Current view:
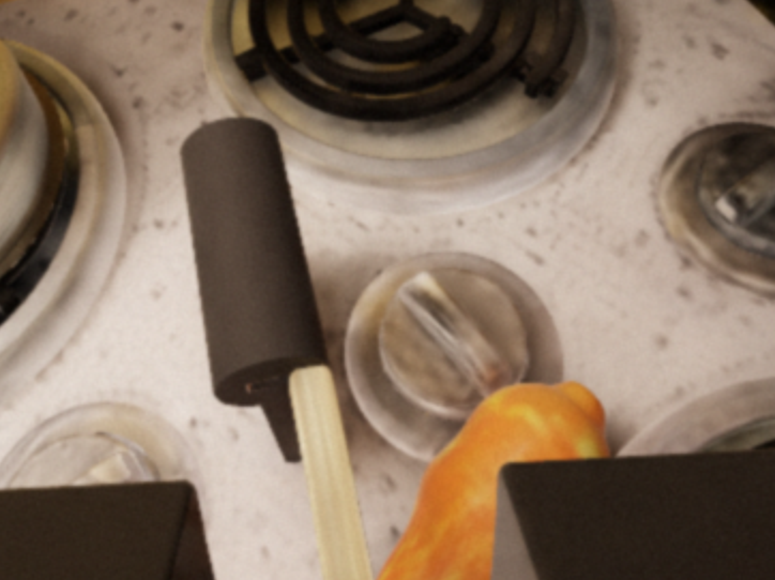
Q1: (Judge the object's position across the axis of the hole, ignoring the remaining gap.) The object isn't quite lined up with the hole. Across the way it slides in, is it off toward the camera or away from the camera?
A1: toward
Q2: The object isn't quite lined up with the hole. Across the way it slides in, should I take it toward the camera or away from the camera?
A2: away
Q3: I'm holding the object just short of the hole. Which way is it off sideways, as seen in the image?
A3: Right.
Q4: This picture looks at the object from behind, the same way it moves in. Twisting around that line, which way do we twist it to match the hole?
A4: Counterclockwise.
